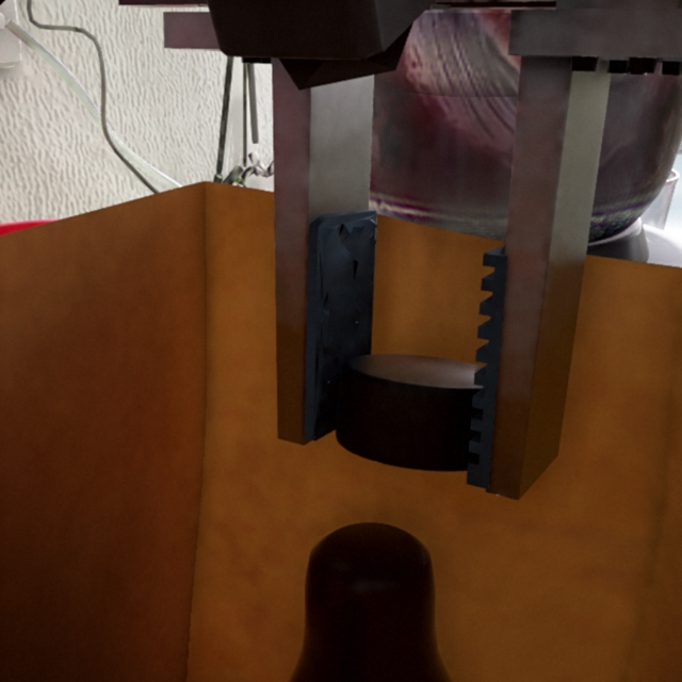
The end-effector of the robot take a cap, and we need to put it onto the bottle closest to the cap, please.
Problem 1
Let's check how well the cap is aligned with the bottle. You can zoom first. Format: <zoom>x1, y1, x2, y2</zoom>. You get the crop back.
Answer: <zoom>260, 320, 590, 650</zoom>
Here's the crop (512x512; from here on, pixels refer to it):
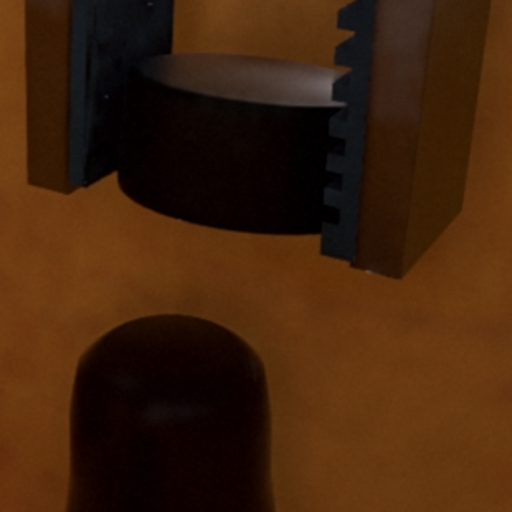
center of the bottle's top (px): (170, 351)
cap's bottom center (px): (243, 196)
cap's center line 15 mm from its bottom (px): (257, 76)
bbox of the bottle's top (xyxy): [90, 307, 250, 400]
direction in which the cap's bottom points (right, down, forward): [-0.09, 0.98, 0.17]
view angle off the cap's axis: 74°
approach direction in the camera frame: [0.02, 0.93, 0.37]
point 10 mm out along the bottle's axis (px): (169, 286)
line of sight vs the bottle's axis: 56°
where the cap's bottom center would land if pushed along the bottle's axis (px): (241, 369)
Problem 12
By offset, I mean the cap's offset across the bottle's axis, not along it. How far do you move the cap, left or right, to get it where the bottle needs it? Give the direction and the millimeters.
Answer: 9 mm left
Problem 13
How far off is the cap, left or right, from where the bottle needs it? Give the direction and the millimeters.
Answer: 9 mm right
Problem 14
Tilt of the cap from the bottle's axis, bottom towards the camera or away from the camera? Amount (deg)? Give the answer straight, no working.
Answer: towards, 12°
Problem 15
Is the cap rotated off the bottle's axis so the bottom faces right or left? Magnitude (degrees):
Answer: left, 6°
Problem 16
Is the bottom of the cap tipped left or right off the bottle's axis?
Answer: left
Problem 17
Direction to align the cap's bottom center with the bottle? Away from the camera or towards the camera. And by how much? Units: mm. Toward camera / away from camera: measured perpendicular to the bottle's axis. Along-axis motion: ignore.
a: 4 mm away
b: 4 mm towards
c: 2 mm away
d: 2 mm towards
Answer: a
